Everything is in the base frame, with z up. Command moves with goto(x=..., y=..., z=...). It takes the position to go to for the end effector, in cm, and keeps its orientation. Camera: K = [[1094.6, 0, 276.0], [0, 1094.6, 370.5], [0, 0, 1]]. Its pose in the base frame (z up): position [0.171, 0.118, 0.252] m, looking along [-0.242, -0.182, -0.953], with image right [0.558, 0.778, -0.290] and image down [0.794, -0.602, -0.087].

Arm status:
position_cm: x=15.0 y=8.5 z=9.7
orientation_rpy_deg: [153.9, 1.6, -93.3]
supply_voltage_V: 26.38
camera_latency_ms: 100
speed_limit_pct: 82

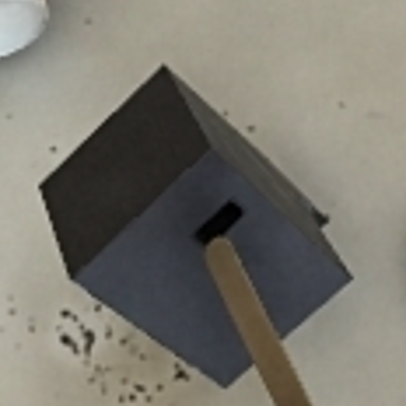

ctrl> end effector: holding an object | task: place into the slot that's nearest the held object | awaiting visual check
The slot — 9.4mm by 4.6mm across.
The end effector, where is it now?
x=15.0 y=8.5 z=9.7

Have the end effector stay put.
goto(x=15.0, y=8.5, z=9.7)
